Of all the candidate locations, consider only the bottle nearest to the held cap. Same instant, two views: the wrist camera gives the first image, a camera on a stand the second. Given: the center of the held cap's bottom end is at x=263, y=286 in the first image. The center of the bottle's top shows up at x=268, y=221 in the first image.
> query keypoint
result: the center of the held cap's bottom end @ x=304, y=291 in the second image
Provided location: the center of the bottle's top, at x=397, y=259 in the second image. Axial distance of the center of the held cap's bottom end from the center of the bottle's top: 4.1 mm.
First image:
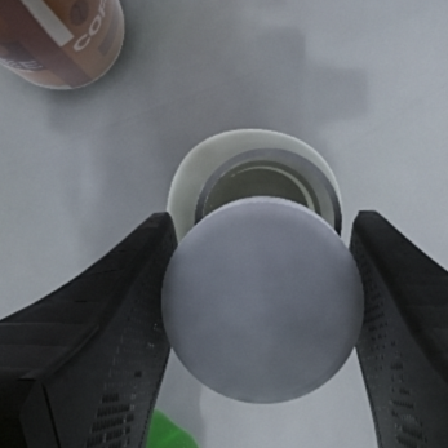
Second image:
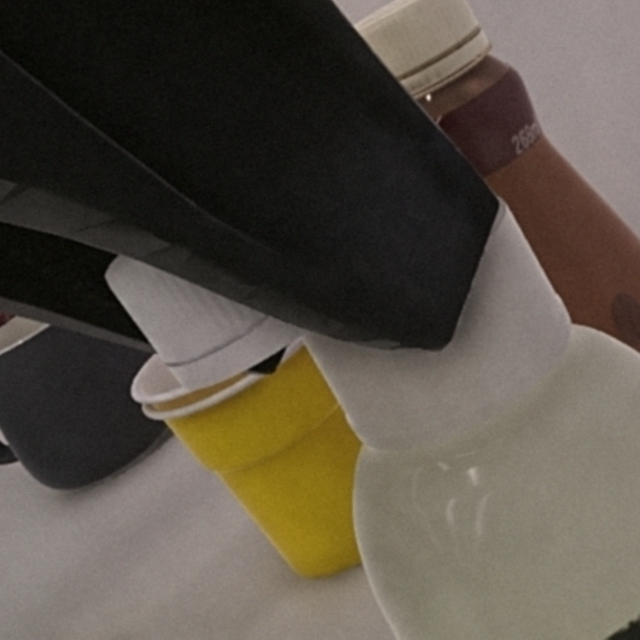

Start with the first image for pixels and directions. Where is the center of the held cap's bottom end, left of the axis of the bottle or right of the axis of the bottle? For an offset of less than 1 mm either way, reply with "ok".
Left
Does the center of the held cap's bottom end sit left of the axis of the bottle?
Yes
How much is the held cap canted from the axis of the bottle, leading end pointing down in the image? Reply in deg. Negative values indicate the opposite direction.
-2.6
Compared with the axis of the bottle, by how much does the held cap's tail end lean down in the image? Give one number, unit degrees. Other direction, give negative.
2.6
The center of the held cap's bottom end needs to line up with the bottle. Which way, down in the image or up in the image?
Up
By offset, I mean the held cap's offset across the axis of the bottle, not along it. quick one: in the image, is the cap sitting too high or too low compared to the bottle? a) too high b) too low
b
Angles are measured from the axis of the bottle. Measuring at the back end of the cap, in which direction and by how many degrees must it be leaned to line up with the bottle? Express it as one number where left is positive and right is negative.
-6.3°
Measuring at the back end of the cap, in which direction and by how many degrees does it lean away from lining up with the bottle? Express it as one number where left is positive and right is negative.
+6.3°
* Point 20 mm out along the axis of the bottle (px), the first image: x=279, y=226
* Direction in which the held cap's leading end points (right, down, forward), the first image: [0.06, -0.04, 1.00]
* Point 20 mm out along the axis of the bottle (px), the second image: x=325, y=133
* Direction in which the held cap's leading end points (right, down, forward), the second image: [0.57, 0.81, 0.16]
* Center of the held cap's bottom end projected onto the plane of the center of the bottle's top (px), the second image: x=320, y=317
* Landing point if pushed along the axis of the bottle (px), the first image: x=261, y=283
